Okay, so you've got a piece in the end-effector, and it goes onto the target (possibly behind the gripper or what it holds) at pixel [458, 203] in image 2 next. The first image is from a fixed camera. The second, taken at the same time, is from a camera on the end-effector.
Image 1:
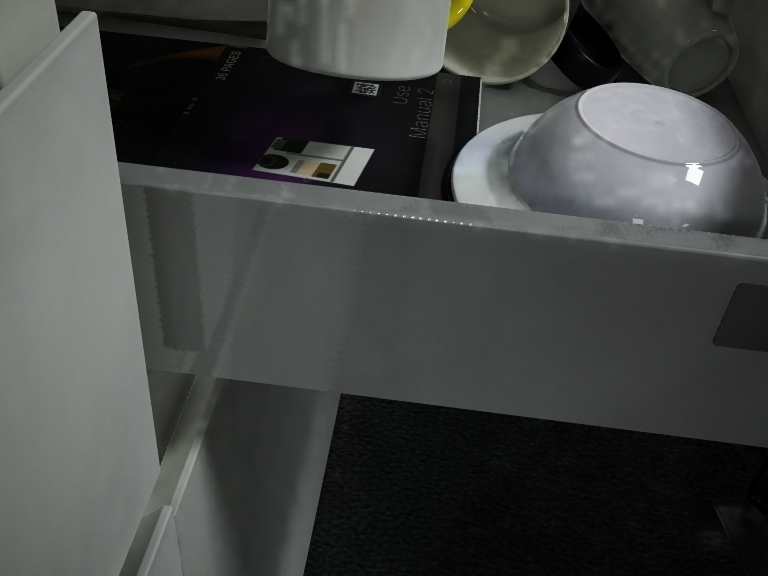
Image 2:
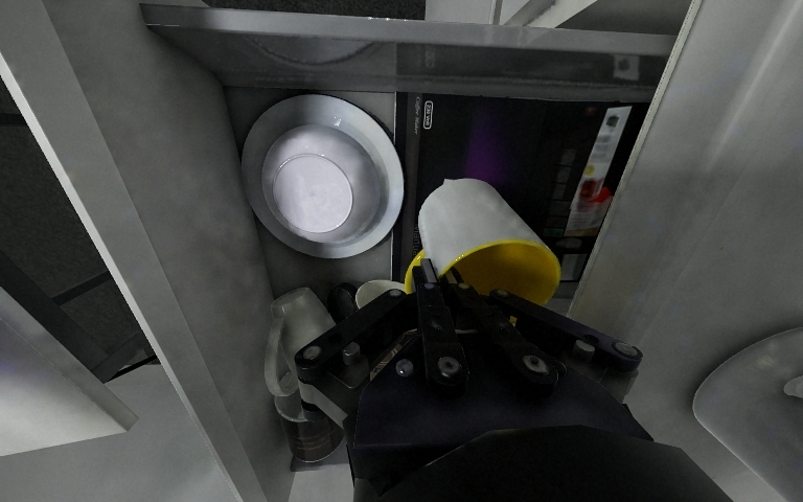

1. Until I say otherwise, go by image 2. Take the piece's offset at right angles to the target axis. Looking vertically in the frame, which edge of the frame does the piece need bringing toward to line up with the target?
The top edge
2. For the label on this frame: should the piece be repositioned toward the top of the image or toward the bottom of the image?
Top
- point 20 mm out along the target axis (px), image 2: [464, 207]
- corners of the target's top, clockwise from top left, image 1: [225, 46], [483, 77], [467, 312], [86, 260]
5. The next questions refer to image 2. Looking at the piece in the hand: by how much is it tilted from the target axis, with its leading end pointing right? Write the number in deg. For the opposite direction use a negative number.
1
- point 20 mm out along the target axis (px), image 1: [322, 115]
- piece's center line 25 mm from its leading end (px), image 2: [466, 232]
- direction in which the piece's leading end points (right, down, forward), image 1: [-0.11, 0.88, 0.46]
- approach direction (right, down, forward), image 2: [-0.07, -0.42, 0.90]
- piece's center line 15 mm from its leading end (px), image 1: [357, 24]
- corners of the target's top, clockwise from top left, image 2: [394, 90], [549, 99], [503, 281], [390, 281]
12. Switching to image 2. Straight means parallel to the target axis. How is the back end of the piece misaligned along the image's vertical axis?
Tilted down
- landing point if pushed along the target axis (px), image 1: [349, 152]
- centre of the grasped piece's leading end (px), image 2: [459, 218]
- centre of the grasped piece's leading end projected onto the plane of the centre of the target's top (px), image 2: [447, 205]
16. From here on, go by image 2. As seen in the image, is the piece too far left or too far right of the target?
Too far left
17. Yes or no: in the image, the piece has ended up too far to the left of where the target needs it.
Yes
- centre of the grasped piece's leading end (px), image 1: [354, 58]
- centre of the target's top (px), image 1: [321, 151]
